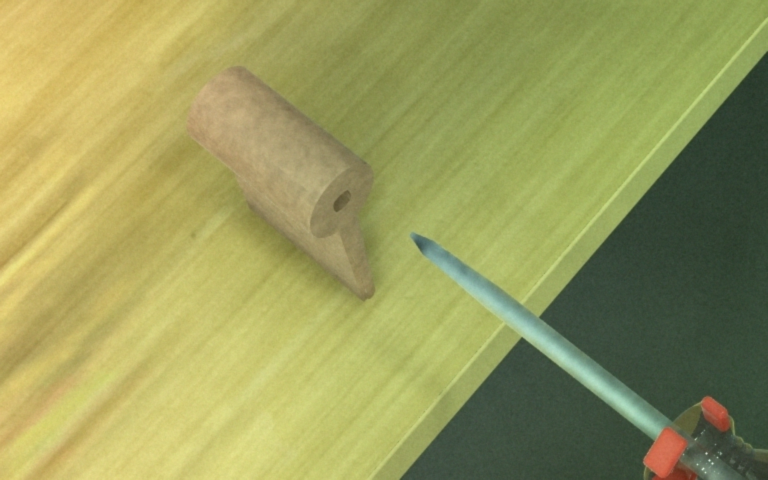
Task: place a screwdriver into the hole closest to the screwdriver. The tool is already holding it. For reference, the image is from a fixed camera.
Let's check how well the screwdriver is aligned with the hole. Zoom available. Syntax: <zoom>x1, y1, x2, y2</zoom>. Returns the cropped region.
<zoom>310, 110, 510, 310</zoom>
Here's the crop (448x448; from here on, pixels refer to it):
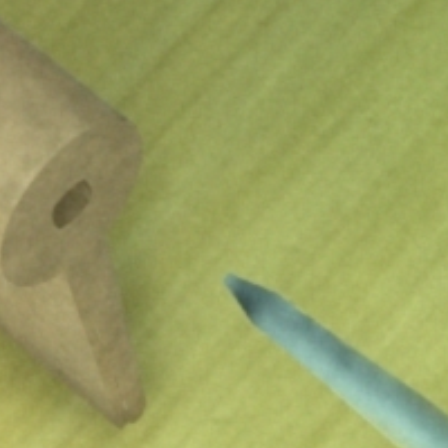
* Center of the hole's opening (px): [71, 204]
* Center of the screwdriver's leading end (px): [227, 278]
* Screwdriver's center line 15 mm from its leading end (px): [332, 360]
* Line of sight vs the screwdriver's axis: 65 degrees
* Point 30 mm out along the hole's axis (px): [275, 366]
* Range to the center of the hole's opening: 59.8 cm
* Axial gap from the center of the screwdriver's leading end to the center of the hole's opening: 18.9 mm
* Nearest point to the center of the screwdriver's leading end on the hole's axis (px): [199, 305]
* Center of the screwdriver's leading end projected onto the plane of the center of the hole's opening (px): [100, 177]
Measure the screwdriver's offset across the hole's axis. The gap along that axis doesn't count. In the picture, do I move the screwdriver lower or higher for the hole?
Move it lower in the picture.
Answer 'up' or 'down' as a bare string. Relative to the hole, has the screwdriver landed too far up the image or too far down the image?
up
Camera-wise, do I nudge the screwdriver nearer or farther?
nearer
